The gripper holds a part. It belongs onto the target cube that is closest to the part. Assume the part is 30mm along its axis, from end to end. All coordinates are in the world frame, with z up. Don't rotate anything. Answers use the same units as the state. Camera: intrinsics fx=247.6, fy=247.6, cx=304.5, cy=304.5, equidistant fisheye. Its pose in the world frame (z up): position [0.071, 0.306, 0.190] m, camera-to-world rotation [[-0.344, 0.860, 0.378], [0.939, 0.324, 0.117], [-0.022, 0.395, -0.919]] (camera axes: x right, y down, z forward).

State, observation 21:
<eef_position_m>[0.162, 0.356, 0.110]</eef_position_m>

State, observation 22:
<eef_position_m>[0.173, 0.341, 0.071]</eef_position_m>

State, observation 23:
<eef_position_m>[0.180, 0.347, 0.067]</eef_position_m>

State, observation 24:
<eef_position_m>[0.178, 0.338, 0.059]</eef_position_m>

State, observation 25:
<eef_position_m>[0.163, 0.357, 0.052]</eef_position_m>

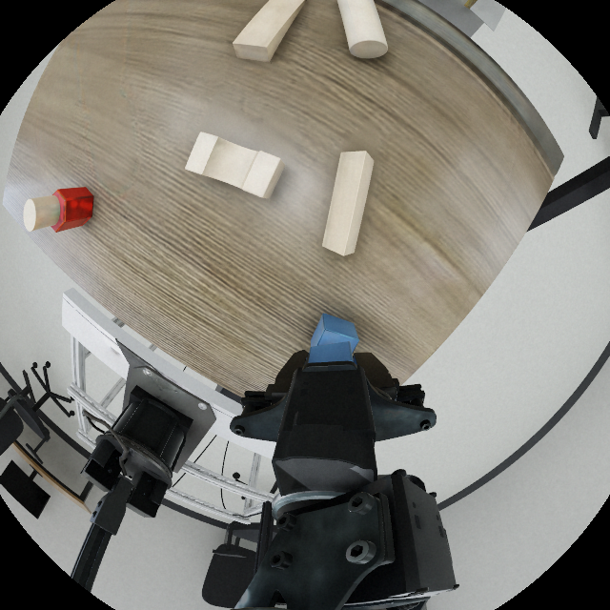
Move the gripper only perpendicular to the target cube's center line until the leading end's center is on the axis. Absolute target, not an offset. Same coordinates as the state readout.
[0.162, 0.359, 0.052]
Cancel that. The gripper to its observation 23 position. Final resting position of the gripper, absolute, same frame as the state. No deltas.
[0.180, 0.347, 0.067]
